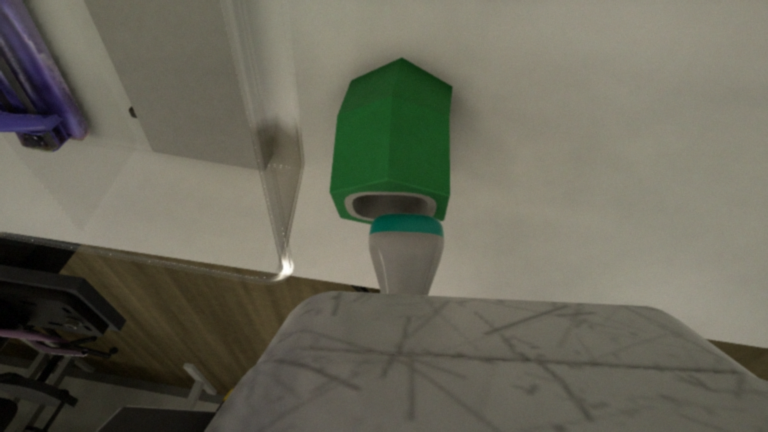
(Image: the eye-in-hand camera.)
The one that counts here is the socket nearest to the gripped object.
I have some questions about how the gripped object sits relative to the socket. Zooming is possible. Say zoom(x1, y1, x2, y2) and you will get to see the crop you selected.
zoom(330, 140, 520, 330)
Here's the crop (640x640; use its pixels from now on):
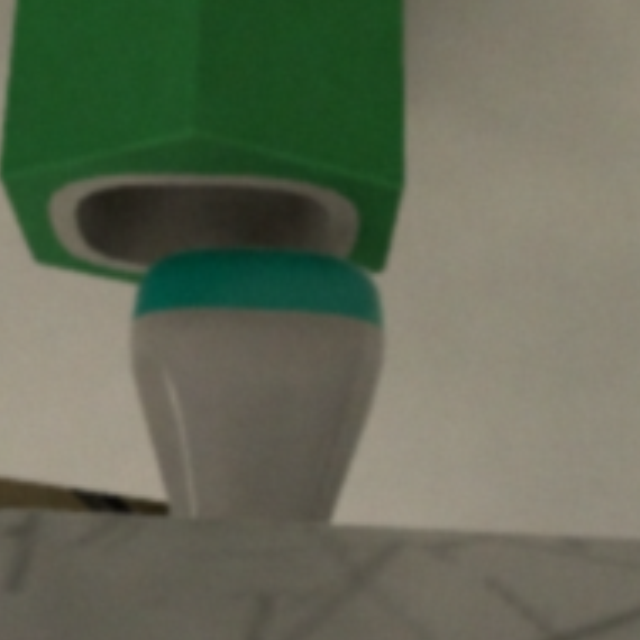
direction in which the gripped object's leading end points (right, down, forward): [0.06, -0.93, 0.37]
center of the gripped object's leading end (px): [260, 269]
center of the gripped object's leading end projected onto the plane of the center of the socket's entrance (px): [261, 225]
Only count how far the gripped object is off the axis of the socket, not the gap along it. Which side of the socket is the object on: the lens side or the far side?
the lens side
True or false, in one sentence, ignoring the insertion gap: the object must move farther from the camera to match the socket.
True, it must move farther from the camera.
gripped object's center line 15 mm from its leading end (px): [255, 401]
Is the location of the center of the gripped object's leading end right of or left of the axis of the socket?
right
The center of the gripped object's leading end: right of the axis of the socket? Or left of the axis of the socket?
right
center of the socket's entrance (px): [203, 229]
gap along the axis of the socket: 5.2 mm
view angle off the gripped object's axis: 69°
